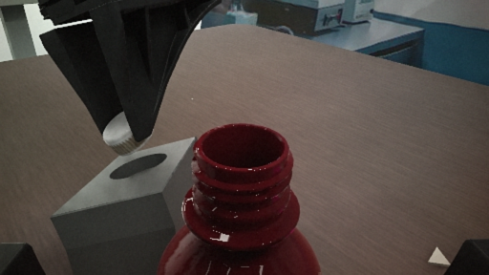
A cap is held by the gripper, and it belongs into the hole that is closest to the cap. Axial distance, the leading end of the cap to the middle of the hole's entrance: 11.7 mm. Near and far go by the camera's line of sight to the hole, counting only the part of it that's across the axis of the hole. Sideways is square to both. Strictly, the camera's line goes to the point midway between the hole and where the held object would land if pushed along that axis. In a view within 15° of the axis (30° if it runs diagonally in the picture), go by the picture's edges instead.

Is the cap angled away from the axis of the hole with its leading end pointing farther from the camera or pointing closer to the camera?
farther

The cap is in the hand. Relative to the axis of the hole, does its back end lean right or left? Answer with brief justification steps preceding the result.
Leading end at [135, 138]
10 mm back along its center line: [125, 128]
If it were straight, that would be at [129, 124]
The difference has a component of 5.6 px left
At about 1.58 px/mm, that's 5.6 / 1.58 = 3.5 mm
Its back end leans asin(3.5 / 10) = 20° that way, so its leading end points right
Answer: left

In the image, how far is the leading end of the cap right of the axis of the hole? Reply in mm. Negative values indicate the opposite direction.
+3.9

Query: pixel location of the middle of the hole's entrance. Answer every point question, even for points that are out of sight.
[138, 165]

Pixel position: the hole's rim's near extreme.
[141, 173]

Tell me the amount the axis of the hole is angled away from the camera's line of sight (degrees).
75 degrees

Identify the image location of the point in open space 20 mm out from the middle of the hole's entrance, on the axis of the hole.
[126, 135]
